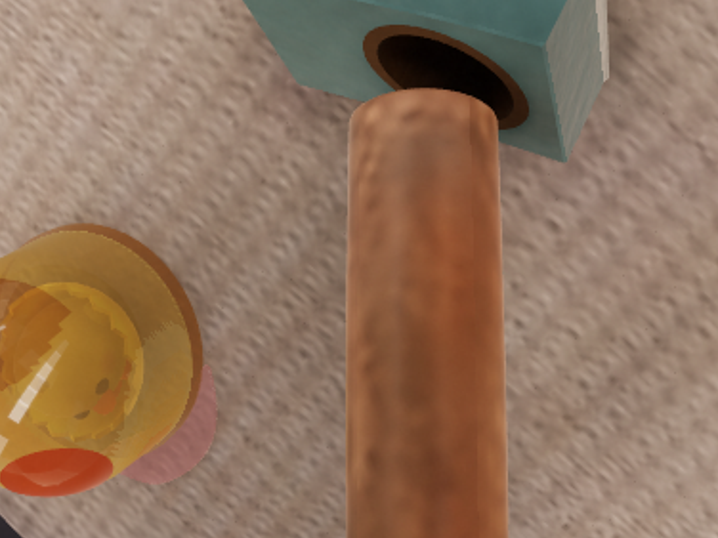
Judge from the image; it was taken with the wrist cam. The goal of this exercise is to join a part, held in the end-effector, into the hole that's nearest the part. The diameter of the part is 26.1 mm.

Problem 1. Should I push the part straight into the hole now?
Not yet. Swing the part's tail end 24° left and 7° away from the camera, pivoting on its leading end. Then guide it straight in.
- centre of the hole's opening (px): [444, 79]
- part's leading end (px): [423, 121]
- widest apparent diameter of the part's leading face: 148 px
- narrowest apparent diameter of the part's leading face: 65 px
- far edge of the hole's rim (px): [431, 105]
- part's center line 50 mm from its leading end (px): [426, 398]
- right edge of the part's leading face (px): [494, 128]
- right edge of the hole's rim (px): [511, 113]
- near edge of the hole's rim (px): [460, 50]
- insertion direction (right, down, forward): [0.42, -0.91, 0.06]
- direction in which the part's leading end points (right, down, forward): [-0.01, -1.00, 0.09]
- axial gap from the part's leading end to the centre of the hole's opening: 9 mm
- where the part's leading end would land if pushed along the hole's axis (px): [444, 80]
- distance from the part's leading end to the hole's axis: 0 mm
